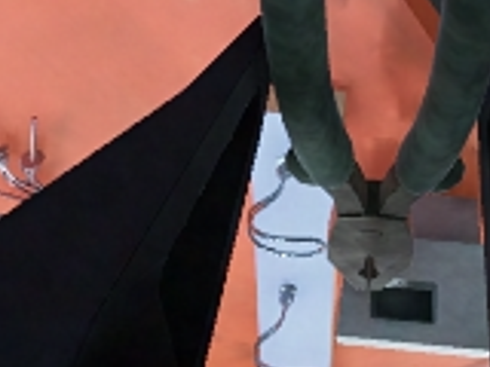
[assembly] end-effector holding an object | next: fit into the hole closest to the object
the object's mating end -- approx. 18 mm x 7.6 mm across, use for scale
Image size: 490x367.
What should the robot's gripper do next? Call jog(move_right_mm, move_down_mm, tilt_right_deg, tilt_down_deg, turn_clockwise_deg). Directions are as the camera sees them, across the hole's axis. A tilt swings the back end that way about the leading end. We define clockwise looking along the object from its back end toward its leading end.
jog(12.3, 2.9, 0, 11, 2)
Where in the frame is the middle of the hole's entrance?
(403, 300)
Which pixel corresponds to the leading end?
(368, 282)
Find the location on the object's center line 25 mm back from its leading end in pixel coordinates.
(370, 248)
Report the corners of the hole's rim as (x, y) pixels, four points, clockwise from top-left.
(372, 276), (437, 282), (436, 324), (369, 317)
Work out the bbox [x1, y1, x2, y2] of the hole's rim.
[369, 276, 437, 324]
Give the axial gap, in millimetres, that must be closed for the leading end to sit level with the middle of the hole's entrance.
Can't tell exactly from nearly end-on: roughly 4 to 29 mm. A side view would settle it.
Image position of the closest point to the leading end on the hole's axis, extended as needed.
(406, 293)
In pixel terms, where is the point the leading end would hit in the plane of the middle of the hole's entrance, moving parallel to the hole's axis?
(367, 289)
